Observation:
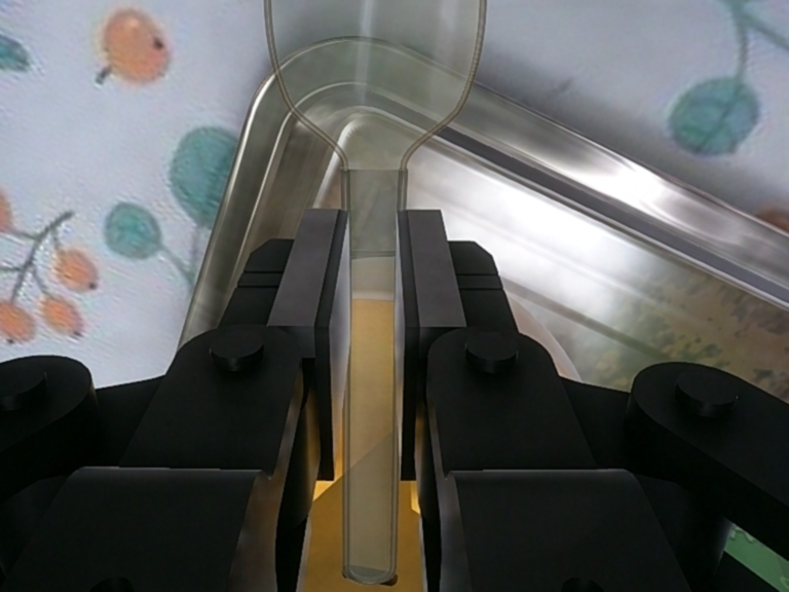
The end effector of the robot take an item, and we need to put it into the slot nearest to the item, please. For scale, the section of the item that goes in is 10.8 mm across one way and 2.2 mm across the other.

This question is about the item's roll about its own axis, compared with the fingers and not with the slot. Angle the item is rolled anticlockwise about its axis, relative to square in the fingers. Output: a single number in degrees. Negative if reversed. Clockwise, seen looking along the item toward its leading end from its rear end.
2
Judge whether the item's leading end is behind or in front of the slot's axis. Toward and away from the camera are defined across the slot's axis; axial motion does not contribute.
in front
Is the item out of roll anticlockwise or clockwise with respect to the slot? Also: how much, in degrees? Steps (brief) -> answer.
Across its leading end, its midline runs from [350, 583] to [388, 583]
Matched to the slot, that would run from [350, 580] to [388, 586]
So it's rolled about 12° anticlockwise
Final answer: anticlockwise, 12°
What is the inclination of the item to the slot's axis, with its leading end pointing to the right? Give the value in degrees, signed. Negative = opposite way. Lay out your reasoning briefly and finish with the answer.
Leading end at [369, 583]
50 mm back along its center line: [371, 376]
If it were straight, that would be at [373, 388]
The difference has a component of 2.4 px to the left
At about 5.97 px/mm, that's 2.4 / 5.97 = 0.4 mm
Its rear end leans asin(0.4 / 50) = 0° that way
Final answer: 0
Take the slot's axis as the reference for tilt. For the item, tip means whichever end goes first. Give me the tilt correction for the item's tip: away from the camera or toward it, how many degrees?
Away from the camera, 4°
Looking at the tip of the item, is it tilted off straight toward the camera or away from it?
Toward
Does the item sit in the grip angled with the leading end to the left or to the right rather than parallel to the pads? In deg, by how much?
0°
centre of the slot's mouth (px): [369, 575]
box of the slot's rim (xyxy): [341, 564, 397, 586]
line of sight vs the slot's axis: 37°
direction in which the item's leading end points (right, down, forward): [-0.02, 0.89, 0.45]
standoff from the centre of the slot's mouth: 6.5 mm
